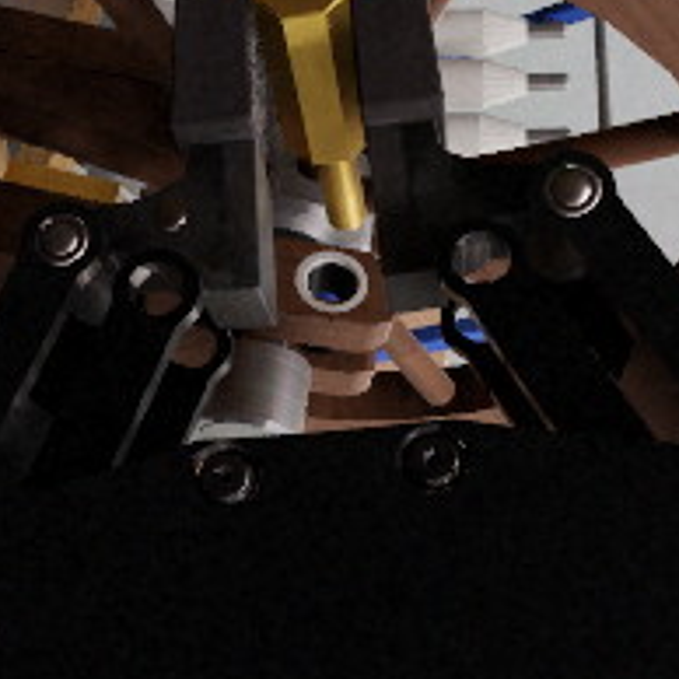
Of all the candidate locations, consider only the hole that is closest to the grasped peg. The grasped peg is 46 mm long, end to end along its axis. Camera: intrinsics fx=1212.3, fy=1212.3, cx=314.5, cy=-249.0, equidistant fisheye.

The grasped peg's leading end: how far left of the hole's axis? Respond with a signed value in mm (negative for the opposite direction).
-0.2
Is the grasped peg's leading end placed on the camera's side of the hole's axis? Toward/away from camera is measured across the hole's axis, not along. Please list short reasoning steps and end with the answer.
Leading end at (346, 217), hole at (331, 281)
Gap along the axis ≈ 3.8 mm
Pushed straight in, it lands at (343, 233)
Its miss has a component of 50.0 px away from the camera
Scale that way ≈ 6.58 px/mm
Offset = 50.0 / 6.58 = 7.6 mm
So: no
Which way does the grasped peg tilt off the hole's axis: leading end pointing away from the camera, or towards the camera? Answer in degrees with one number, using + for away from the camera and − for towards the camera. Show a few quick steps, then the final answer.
Leading end at (346, 217)
30 mm back along its center line: (319, 75)
If it were straight, that would be at (377, 65)
The difference has a component of 16.4 px towards the camera
At about 7.03 px/mm, that's 16.4 / 7.03 = 2.3 mm
Its tail end leans asin(2.3 / 30) = 4° that way, so its leading end points away from the camera
So: 4
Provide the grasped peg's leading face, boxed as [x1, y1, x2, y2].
[327, 200, 366, 234]
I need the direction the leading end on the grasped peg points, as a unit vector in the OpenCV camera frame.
[0.12, 0.79, 0.60]
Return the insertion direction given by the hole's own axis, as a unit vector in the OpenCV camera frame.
[-0.09, 0.82, 0.57]
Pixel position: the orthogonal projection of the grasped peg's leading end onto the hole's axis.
(334, 266)
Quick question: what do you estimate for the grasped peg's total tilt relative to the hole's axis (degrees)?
12°
